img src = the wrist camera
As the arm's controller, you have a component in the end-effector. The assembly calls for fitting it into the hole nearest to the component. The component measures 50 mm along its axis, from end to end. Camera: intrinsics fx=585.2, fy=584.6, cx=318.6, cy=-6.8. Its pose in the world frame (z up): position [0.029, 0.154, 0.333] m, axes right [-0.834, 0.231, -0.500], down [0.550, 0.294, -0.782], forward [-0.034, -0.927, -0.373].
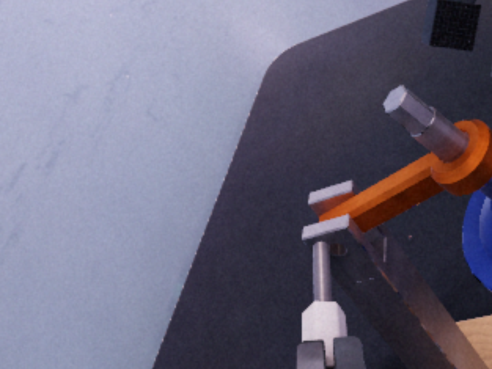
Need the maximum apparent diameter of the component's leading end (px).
16

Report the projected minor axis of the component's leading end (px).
12

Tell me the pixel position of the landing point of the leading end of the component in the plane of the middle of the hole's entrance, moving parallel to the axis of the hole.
[321, 241]

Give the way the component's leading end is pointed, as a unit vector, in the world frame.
[-0.22, -0.97, -0.03]

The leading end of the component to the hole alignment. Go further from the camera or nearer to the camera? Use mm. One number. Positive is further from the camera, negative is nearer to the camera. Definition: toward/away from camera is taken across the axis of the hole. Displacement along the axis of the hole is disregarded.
3.1

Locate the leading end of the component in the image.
[320, 245]

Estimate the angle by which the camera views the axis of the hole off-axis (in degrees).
54

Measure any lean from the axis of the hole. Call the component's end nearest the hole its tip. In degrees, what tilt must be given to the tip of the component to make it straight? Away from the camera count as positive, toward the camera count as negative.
-8°

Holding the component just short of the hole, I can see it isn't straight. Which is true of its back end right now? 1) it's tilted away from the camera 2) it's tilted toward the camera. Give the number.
2

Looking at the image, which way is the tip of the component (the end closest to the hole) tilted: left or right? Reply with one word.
left

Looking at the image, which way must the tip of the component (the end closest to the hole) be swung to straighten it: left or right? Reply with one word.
right

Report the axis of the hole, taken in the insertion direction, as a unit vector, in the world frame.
[-0.41, -0.91, 0.00]

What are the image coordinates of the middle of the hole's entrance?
[337, 249]

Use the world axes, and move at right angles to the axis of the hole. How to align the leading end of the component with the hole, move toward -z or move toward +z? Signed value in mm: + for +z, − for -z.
-6.0

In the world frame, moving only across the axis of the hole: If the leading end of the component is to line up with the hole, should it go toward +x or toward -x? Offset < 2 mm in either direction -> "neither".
-x

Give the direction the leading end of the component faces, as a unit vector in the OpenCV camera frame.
[-0.03, -0.39, 0.92]

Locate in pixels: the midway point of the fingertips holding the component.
[328, 360]

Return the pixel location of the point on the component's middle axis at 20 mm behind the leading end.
[322, 292]
